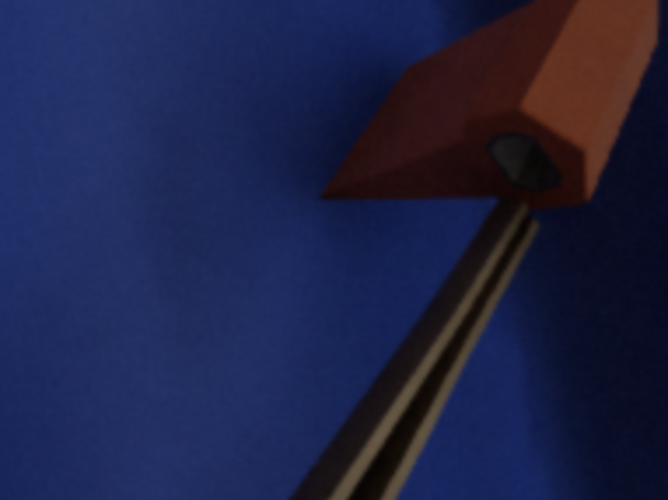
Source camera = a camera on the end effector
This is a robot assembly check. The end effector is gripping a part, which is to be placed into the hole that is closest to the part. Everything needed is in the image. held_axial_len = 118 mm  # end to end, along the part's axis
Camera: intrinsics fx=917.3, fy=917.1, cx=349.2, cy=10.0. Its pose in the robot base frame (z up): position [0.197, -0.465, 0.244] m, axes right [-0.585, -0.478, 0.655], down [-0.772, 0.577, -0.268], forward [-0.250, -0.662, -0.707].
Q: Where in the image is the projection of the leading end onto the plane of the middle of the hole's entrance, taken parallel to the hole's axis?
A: (526, 195)
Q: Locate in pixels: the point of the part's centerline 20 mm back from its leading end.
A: (444, 335)
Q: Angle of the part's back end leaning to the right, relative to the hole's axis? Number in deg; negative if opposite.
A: -4
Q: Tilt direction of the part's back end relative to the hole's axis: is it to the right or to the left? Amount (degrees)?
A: 4° left
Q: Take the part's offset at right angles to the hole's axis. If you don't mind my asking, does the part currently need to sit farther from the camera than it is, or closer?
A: closer
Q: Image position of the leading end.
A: (517, 214)
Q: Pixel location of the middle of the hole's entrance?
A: (523, 162)
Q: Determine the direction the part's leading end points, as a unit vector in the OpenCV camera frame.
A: [0.54, -0.55, 0.64]
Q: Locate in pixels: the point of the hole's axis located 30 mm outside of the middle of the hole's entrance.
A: (424, 356)
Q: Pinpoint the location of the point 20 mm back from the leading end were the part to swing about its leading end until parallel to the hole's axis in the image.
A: (455, 340)
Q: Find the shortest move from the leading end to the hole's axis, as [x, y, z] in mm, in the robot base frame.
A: [5.3, 0.0, 3.1]
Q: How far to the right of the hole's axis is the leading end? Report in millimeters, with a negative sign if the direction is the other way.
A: 2.2
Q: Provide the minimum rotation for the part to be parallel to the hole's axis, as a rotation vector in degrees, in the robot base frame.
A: [3, 0, 3]
